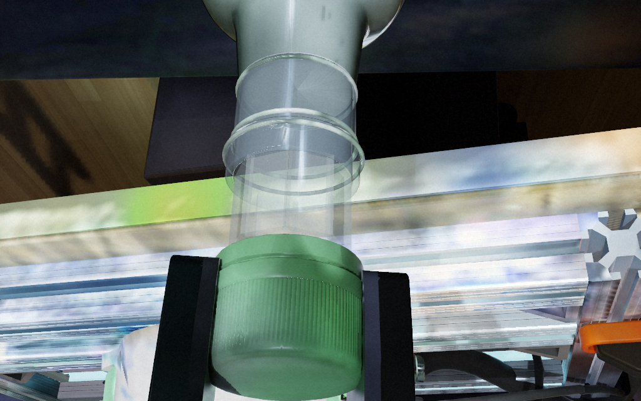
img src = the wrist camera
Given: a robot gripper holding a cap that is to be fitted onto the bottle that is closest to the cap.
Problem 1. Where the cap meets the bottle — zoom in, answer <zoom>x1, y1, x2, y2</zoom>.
<zoom>180, 171, 410, 401</zoom>
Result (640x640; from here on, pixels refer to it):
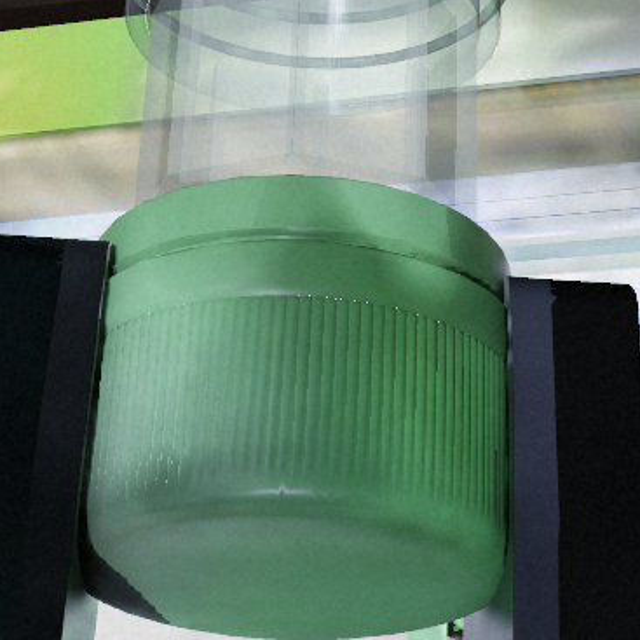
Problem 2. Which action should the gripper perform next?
Tilt the cap's back end 4° further from the camera, pivoting on its leading end. Then push it straight on.
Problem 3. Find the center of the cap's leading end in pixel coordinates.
(301, 274)
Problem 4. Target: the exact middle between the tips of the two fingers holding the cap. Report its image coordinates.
(299, 318)
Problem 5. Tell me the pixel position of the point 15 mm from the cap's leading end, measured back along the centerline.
(291, 517)
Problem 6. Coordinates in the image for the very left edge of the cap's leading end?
(91, 266)
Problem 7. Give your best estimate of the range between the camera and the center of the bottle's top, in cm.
11.4 cm
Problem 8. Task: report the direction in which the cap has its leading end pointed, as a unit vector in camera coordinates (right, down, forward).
[0.01, -0.85, 0.53]
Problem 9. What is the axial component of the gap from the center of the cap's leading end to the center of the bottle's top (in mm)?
3.0 mm
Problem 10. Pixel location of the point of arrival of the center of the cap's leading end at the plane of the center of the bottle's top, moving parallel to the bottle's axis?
(304, 229)
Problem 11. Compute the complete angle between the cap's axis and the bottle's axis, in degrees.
4°
